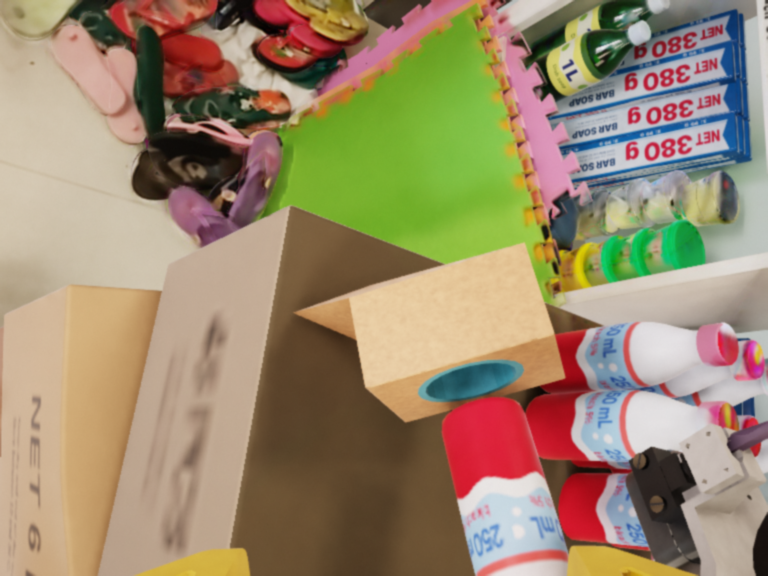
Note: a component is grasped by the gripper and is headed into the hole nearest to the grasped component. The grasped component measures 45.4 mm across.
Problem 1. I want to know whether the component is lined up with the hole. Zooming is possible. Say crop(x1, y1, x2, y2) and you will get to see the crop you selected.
crop(290, 216, 650, 576)
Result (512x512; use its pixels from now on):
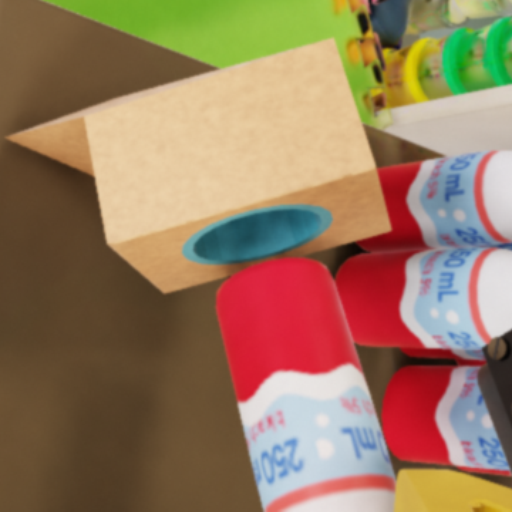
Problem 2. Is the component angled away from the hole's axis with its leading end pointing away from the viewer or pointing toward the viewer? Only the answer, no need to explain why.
away
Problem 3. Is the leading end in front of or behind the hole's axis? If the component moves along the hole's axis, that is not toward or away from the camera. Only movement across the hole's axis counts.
behind
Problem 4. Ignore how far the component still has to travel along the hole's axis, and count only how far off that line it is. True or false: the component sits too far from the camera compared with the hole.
True
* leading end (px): (271, 282)
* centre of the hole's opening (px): (257, 236)
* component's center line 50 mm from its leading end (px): (306, 409)
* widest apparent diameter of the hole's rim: 132 px
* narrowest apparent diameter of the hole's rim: 42 px
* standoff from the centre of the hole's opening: 9.7 mm
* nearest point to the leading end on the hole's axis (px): (263, 261)
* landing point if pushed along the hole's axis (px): (265, 259)
